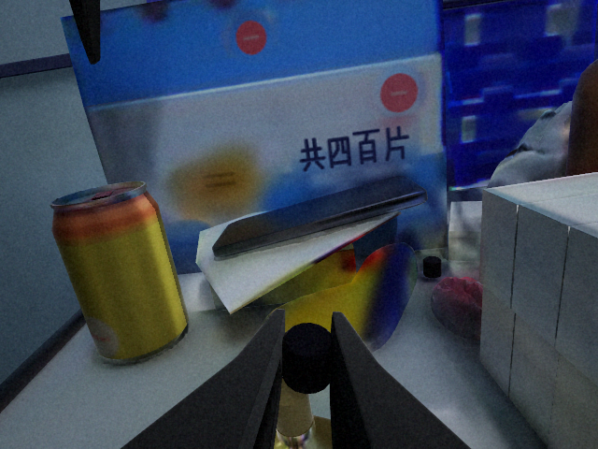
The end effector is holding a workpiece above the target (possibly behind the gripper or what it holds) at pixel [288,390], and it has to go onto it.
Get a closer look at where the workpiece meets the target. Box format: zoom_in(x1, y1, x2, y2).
zoom_in(220, 299, 370, 449)
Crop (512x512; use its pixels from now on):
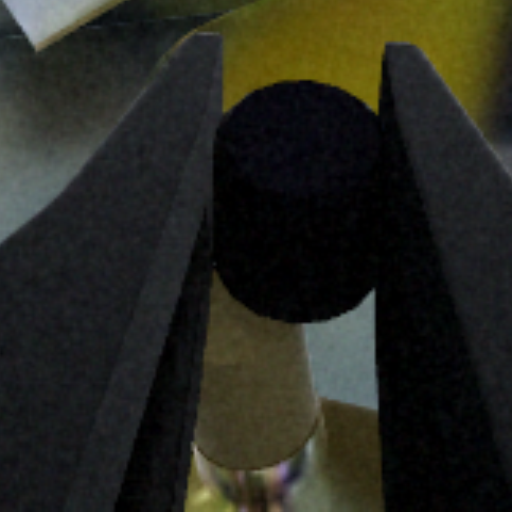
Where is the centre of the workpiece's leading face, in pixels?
[297, 254]
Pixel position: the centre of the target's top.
[235, 311]
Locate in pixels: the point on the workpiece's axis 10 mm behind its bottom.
[301, 169]
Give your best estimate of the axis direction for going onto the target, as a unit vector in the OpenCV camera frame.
[0.14, 0.94, 0.32]
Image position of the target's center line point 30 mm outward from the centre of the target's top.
[178, 8]
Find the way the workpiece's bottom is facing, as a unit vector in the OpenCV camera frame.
[-0.02, 0.89, 0.45]
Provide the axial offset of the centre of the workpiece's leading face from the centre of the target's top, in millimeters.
2.6 mm
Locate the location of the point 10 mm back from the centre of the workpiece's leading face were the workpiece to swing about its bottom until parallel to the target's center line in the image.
[282, 159]
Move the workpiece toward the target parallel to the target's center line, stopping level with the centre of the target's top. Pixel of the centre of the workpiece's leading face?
[301, 278]
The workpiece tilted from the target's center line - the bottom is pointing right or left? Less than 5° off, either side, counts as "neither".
left
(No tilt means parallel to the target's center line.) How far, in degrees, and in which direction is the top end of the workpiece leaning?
8° to the right
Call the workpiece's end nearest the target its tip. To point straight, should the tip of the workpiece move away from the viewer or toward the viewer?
toward
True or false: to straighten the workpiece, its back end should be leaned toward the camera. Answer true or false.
false
